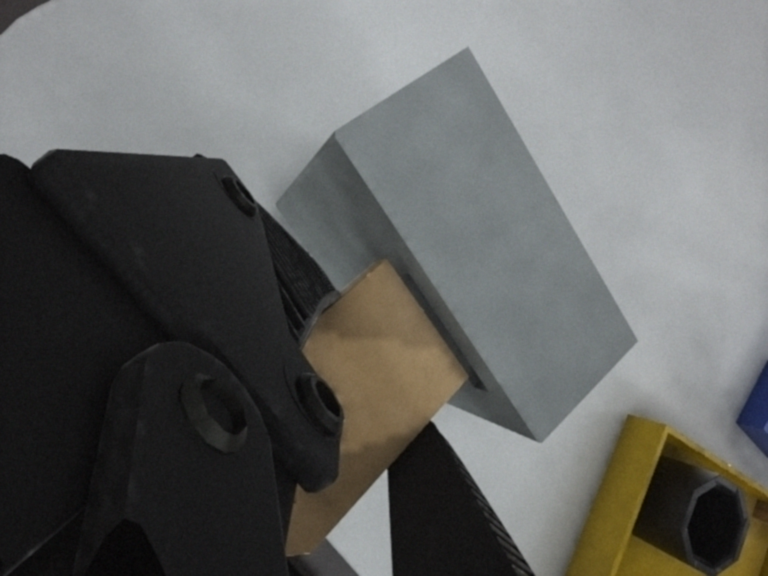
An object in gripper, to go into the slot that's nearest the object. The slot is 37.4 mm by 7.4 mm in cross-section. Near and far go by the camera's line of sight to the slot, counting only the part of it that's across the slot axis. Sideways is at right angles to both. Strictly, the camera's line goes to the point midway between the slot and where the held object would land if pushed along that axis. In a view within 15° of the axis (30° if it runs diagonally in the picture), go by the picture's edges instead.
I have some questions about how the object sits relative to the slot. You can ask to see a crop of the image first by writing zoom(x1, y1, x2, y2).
zoom(320, 60, 670, 410)
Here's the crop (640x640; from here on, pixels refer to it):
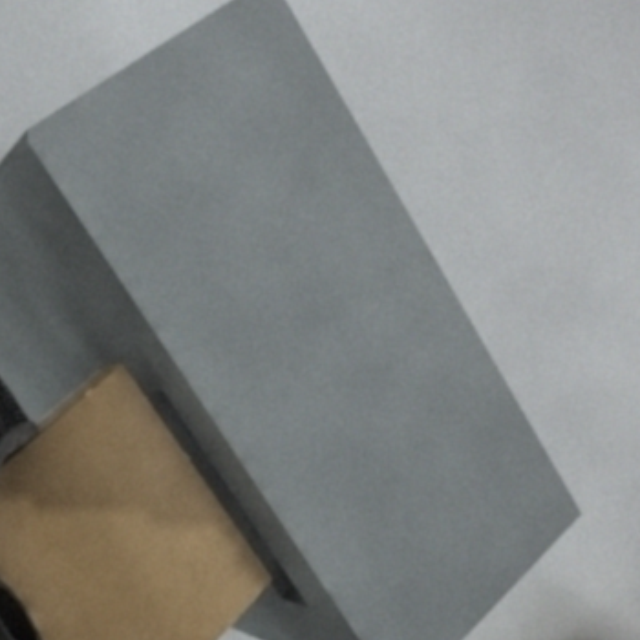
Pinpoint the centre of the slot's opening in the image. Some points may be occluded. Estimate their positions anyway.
x=225, y=500
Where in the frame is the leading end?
x=188, y=474
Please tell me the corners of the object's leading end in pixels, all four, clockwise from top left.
x=101, y=367, x=122, y=361, x=274, y=578, x=247, y=575
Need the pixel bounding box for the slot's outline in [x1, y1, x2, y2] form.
[141, 390, 309, 608]
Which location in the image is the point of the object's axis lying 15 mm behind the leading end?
x=111, y=550
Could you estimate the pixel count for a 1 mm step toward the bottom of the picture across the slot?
7.3
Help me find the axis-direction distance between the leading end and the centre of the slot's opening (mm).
4
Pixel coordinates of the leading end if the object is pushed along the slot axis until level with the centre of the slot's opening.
x=209, y=457
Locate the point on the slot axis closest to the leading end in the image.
x=206, y=517
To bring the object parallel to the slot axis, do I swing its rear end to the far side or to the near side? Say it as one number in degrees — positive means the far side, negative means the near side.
6
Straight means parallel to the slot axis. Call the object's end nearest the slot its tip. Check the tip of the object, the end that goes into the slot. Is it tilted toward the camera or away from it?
Away from it
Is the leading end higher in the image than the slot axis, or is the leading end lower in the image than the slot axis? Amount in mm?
6 mm higher
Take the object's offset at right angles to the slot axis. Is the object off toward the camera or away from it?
toward
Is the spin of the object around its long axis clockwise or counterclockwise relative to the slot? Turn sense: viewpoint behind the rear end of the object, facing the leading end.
clockwise
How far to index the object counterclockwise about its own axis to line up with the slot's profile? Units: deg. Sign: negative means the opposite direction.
2
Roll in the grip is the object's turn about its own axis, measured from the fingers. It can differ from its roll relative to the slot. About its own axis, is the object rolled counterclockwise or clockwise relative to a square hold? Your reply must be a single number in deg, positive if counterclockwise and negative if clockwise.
0
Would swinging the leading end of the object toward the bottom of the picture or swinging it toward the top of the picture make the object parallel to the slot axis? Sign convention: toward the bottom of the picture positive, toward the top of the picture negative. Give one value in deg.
4
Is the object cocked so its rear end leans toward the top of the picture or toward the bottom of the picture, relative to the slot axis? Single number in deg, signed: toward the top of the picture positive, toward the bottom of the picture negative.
-4
